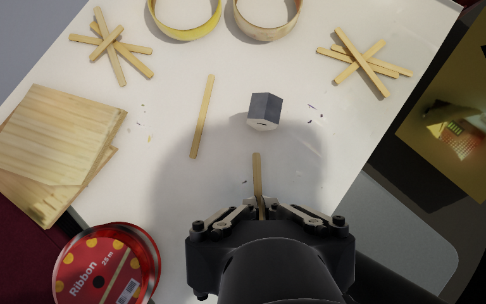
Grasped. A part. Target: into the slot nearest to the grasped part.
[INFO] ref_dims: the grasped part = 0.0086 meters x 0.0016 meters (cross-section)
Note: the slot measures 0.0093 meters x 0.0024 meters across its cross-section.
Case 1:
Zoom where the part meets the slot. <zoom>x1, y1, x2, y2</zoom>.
<zoom>200, 100, 300, 200</zoom>
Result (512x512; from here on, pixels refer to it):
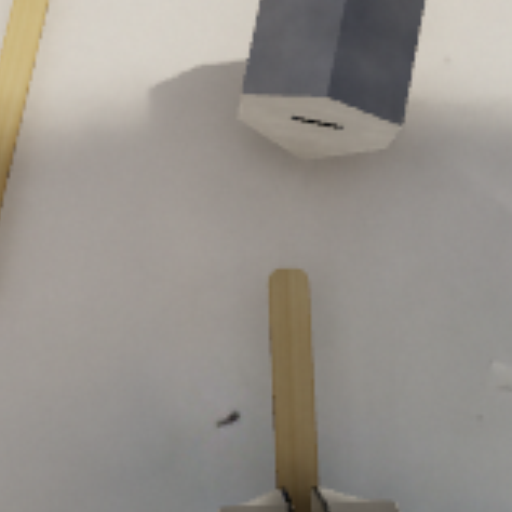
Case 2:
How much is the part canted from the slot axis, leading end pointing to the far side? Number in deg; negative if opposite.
1
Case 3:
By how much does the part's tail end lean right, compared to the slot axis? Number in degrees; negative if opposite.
13
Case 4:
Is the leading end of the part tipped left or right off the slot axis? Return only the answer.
left
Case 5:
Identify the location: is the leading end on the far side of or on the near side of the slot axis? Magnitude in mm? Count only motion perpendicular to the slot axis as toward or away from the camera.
Unclear from this view: somewhere between 11 mm to the near side and 0 mm. I'd look again from closer, or from another side.
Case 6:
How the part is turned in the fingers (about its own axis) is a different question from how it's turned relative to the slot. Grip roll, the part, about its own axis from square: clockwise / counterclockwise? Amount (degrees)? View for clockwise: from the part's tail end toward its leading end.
Can't tell exactly from this view: somewhere between 28° clockwise and 9° counterclockwise. I'd look again from closer, or from another side.
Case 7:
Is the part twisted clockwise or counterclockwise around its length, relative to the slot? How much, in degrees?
Can't tell exactly from this view: probably between 23° clockwise and 14° counterclockwise. I'd look again from closer, or from another side.
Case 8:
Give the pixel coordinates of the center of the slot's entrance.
(316, 122)
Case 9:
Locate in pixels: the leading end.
(287, 268)
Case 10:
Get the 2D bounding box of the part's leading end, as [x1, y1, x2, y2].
[268, 267, 306, 269]
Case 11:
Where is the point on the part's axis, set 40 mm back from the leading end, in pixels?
(296, 460)
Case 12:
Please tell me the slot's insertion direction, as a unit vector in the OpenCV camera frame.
[0.20, -0.97, 0.14]
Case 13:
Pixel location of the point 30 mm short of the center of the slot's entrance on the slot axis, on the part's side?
(291, 256)
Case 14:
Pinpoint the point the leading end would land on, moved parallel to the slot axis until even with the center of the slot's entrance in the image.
(316, 119)
